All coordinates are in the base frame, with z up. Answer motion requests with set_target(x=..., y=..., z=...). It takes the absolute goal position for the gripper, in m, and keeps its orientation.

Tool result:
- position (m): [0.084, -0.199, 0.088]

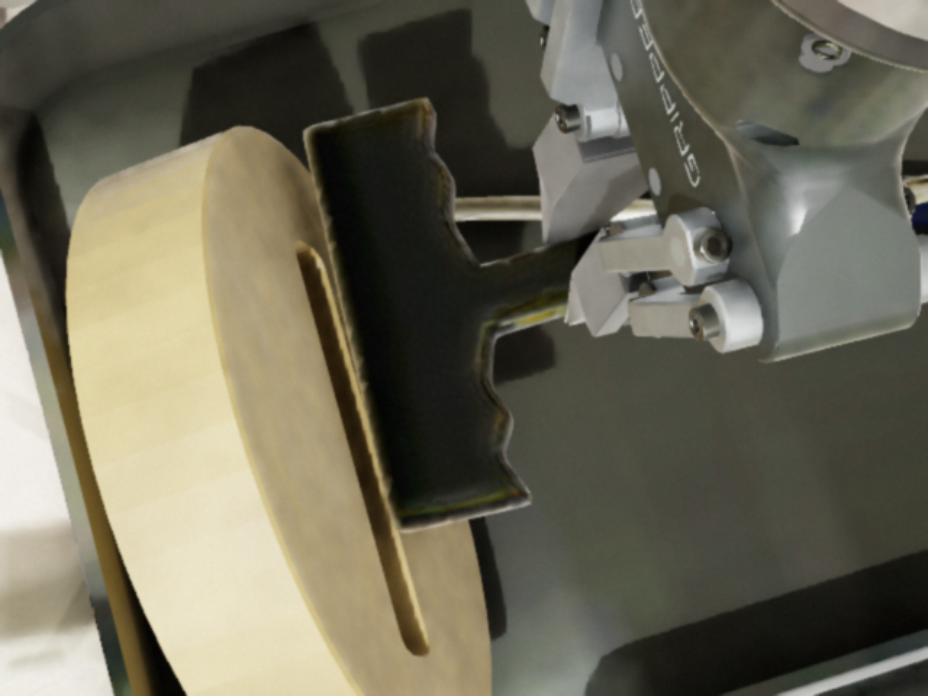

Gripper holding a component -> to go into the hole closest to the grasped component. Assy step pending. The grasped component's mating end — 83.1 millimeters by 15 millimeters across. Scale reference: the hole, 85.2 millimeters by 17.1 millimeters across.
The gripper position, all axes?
[0.084, -0.199, 0.088]
